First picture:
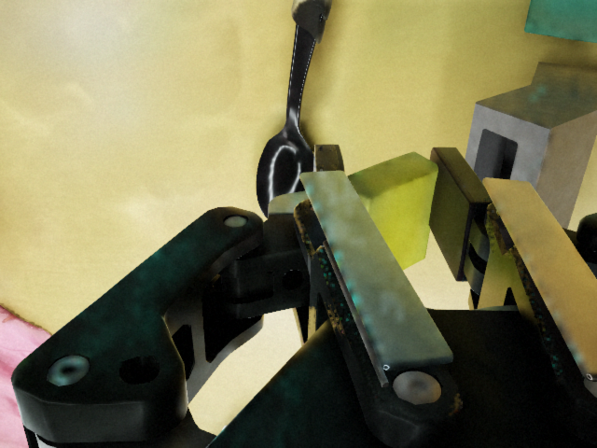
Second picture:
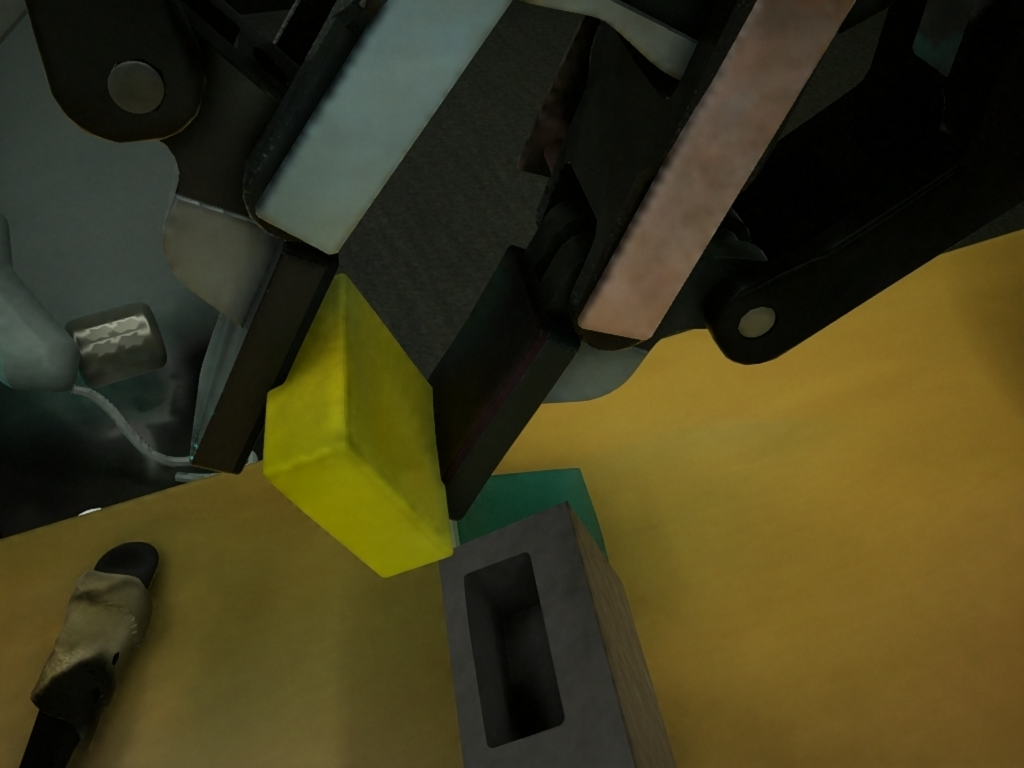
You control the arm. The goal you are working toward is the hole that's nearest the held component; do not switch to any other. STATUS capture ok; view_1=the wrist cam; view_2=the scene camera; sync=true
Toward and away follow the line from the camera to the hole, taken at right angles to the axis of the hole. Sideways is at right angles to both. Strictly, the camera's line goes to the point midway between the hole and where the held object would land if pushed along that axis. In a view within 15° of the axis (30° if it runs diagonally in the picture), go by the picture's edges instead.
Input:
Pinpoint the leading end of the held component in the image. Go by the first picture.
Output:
(420, 205)
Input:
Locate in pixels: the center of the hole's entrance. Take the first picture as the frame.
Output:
(489, 182)
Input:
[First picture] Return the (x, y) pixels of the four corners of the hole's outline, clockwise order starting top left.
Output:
(482, 127), (518, 141), (496, 234), (464, 217)
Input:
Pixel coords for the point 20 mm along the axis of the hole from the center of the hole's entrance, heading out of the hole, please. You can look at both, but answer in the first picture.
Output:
(451, 198)
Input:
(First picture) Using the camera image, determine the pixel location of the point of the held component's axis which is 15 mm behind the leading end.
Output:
(384, 222)
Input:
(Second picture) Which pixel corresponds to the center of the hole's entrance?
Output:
(509, 643)
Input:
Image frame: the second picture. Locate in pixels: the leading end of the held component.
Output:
(413, 483)
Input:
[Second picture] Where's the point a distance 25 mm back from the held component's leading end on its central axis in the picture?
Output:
(322, 381)
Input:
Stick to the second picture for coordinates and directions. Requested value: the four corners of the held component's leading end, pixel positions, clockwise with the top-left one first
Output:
(375, 418), (439, 392), (458, 559), (383, 587)
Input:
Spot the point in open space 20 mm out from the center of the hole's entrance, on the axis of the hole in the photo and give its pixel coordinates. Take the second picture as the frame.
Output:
(457, 587)
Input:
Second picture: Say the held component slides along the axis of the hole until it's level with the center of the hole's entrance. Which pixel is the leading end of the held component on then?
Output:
(520, 608)
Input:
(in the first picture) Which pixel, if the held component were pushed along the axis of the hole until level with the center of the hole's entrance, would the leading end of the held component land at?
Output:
(501, 170)
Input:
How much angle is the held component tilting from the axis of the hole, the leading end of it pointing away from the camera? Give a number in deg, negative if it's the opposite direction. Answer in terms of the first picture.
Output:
-1
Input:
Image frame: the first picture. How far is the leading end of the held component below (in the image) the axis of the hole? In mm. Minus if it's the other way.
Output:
-2
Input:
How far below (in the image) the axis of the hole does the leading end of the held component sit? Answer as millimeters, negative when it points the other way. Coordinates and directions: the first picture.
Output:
-2
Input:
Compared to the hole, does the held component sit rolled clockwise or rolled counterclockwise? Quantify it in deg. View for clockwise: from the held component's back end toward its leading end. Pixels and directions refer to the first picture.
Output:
Clockwise, 2 degrees
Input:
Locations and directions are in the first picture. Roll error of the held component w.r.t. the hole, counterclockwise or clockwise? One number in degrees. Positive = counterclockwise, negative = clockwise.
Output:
-2
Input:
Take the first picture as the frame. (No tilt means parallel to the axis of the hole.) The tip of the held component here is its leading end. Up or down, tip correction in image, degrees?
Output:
Down 2°
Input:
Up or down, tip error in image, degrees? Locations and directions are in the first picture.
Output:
Up 2°
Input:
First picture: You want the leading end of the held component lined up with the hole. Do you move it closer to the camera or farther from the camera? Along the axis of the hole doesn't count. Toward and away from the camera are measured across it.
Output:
Farther
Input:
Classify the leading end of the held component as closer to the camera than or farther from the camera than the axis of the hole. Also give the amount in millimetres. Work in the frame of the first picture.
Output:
Closer, 6 mm
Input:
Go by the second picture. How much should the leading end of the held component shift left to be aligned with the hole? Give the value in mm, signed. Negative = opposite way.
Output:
5
